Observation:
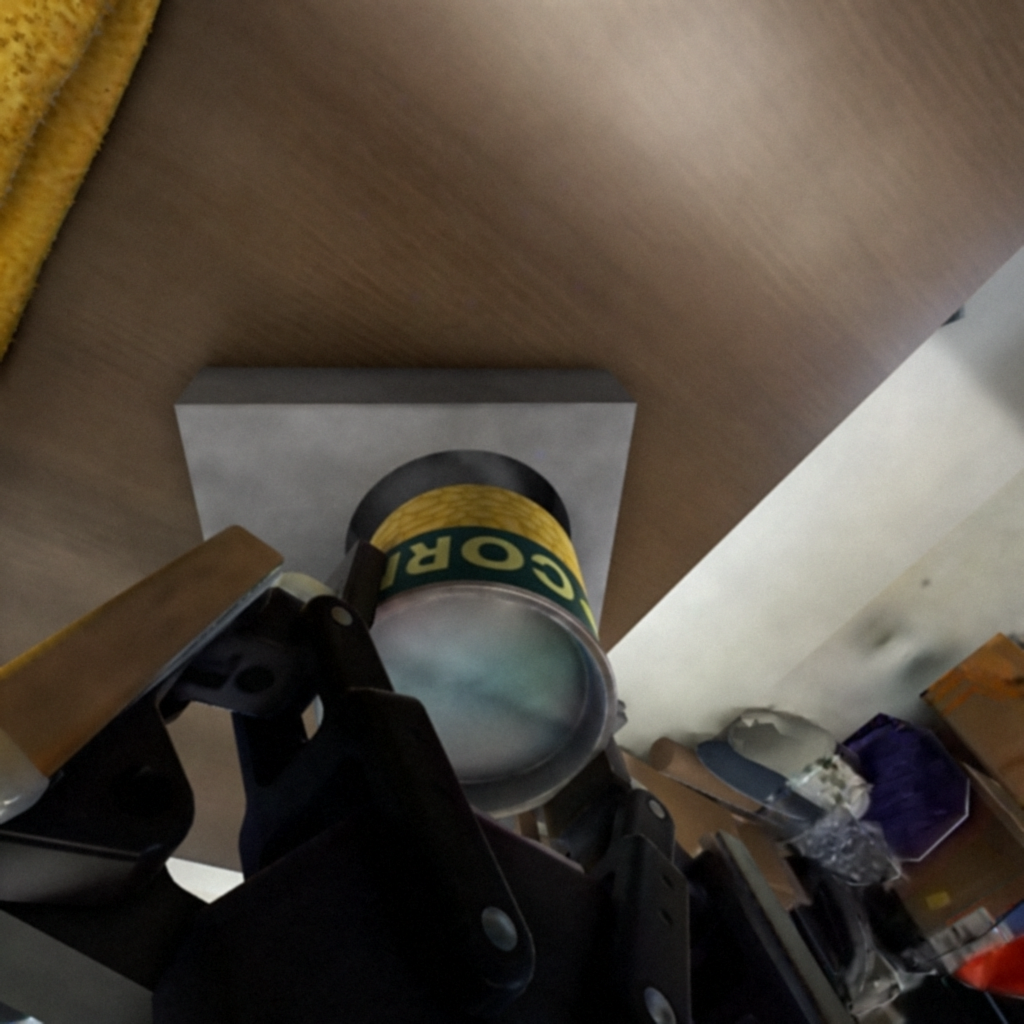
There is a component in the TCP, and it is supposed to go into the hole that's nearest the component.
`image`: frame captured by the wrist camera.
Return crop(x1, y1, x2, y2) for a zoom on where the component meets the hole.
crop(360, 250, 860, 750)
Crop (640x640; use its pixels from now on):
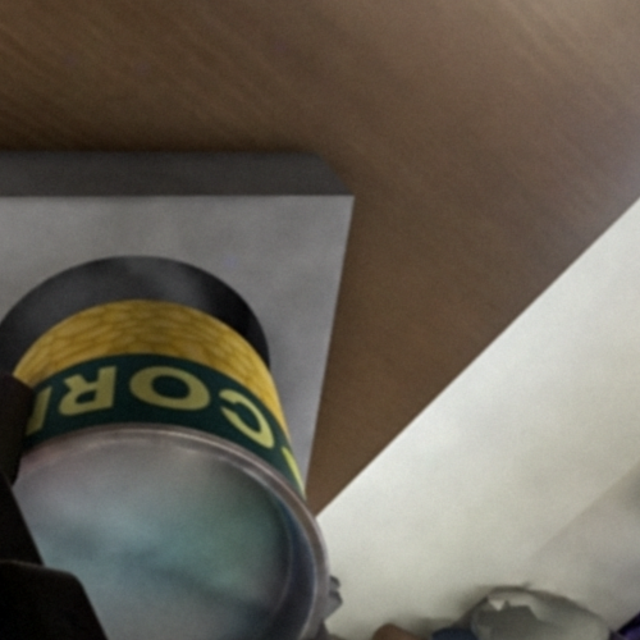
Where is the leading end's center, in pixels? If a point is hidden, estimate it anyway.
(142, 426)
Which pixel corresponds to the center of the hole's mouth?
(129, 385)
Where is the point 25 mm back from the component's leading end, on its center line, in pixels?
(140, 489)
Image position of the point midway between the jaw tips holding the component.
(130, 493)
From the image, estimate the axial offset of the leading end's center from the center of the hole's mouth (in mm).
7 mm
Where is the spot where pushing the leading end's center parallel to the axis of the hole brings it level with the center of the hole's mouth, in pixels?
(139, 408)
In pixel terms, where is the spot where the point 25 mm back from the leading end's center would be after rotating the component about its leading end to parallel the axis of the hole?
(155, 500)
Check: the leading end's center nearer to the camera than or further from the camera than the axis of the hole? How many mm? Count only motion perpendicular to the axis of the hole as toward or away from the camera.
Further, 7 mm
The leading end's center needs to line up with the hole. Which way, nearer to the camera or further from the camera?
Nearer
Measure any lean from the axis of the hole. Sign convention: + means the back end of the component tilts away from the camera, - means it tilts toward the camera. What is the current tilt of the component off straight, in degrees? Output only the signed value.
-7.9
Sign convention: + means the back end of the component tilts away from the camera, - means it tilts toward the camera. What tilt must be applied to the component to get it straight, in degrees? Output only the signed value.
+7.9
